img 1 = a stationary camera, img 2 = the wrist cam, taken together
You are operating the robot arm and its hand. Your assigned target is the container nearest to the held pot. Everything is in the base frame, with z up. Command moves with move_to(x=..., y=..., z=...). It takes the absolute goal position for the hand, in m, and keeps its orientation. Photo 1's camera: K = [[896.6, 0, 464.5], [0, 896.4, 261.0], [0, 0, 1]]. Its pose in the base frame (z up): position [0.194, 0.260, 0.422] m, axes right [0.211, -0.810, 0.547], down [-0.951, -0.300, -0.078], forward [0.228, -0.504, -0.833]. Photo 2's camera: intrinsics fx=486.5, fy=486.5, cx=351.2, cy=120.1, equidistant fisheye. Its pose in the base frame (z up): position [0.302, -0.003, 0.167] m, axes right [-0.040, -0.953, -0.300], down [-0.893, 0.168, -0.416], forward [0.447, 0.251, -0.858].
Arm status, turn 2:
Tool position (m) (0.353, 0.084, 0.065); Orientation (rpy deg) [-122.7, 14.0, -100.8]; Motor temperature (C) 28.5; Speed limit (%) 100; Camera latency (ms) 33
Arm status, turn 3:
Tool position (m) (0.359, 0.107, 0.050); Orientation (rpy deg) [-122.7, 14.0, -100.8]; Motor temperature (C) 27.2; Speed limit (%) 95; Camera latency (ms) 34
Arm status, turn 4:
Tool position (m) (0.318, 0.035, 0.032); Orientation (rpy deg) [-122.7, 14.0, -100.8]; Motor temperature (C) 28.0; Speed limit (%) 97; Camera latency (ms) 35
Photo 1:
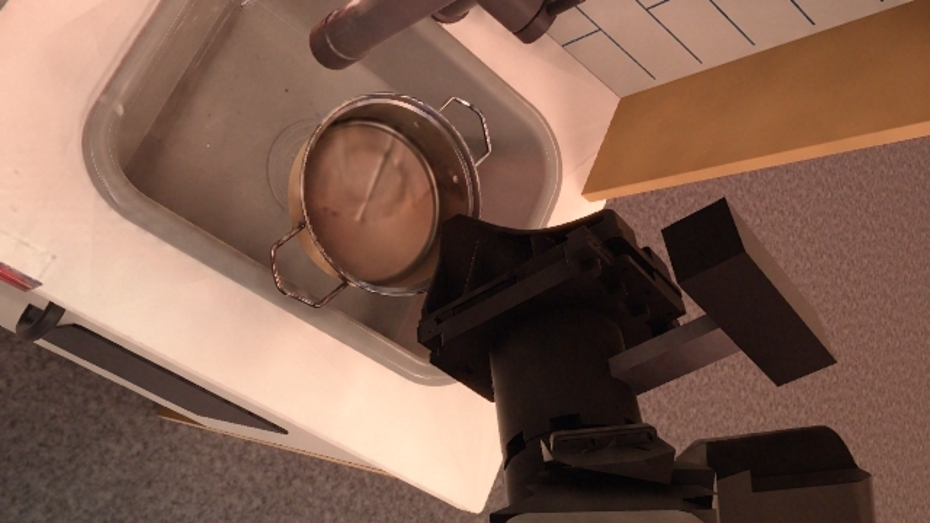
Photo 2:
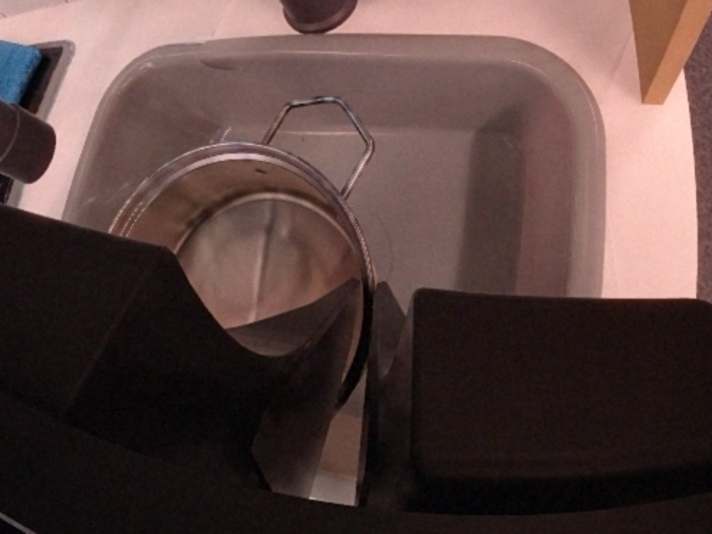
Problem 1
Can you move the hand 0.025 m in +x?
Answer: move_to(x=0.343, y=0.035, z=0.032)

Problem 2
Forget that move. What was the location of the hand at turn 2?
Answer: (0.353, 0.084, 0.065)
